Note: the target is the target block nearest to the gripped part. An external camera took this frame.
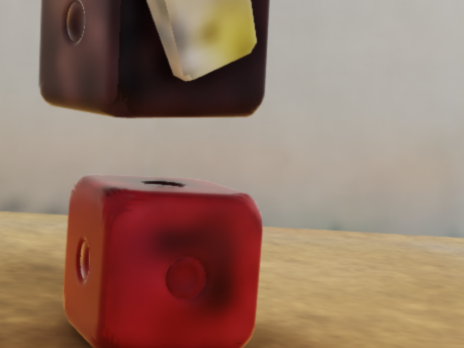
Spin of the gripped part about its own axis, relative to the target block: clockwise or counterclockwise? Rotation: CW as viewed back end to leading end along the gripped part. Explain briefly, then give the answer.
Across its leading end, its midline runs from (72, 111) to (216, 111)
Matched to the target block, that would run from (66, 110) to (224, 112)
So it's rolled about 12° counterclockwise
Answer: counterclockwise

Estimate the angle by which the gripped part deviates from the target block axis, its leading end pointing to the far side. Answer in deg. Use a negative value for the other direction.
2

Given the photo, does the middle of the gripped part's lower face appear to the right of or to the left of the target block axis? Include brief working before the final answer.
Leading end at (147, 111), target block at (163, 183)
Gap along the axis ≈ 15.0 mm
Pushed straight on, it lands at (141, 183)
Its miss has a component of 21.8 px left
Scale that way ≈ 4.81 px/mm
Offset = 21.8 / 4.81 = 4.5 mm
Answer: left

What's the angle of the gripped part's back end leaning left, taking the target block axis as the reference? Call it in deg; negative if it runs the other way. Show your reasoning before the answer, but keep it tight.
Leading end at (147, 111)
10 mm back along its center line: (149, 63)
If it were straight, that would be at (150, 63)
The difference has a component of 1.5 px left
At about 4.87 px/mm, that's 1.5 / 4.87 = 0.3 mm
Its back end leans asin(0.3 / 10) = 2° that way, so its leading end points right
Answer: 2

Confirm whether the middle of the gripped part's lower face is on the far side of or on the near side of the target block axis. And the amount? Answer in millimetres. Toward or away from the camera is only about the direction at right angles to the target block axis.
near side, 2.8 mm

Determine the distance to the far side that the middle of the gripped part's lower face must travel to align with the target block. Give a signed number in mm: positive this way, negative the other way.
2.8

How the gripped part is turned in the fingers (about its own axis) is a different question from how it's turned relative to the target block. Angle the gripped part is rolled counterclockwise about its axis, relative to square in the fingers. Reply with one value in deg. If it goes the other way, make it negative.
3

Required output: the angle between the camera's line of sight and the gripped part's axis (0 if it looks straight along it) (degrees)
86°
